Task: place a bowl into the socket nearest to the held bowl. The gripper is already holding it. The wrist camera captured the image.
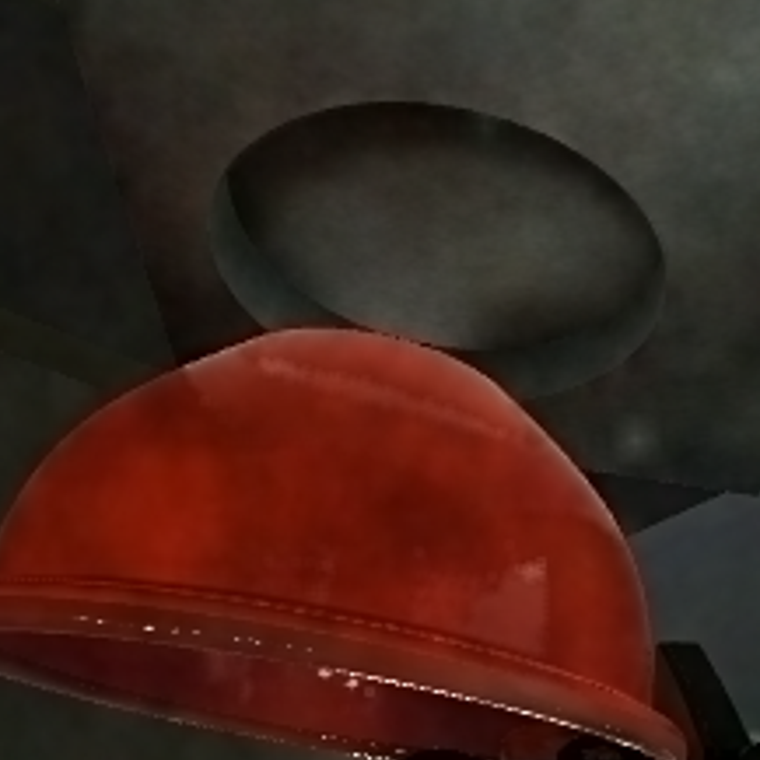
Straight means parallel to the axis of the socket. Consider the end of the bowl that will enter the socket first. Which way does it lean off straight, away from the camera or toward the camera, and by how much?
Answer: Toward the camera, 7°
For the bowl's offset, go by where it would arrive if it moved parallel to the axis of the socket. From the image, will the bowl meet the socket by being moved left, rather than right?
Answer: No
